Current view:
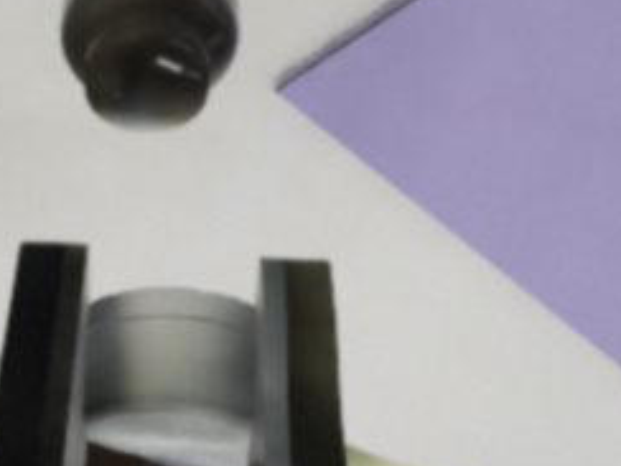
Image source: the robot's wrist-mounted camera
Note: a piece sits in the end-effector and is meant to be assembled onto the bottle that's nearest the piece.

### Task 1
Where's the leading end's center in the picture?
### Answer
(174, 321)

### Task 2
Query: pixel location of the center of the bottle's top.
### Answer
(146, 90)

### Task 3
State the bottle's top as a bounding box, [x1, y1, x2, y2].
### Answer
[84, 43, 208, 133]

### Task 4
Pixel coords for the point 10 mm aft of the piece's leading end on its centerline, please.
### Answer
(170, 405)

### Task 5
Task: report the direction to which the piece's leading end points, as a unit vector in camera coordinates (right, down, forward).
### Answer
[0.08, -0.94, 0.33]

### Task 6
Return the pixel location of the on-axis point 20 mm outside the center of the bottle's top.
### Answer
(139, 208)

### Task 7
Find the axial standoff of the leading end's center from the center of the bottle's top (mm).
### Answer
36.1

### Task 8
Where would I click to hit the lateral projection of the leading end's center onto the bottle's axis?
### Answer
(133, 317)

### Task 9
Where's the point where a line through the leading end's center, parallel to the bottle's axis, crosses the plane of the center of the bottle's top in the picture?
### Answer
(181, 93)

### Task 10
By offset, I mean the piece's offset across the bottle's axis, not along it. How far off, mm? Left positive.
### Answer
-4.6 mm

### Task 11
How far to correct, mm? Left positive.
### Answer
4.6 mm

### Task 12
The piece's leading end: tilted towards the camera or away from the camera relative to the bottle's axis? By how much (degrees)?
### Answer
15 degrees towards
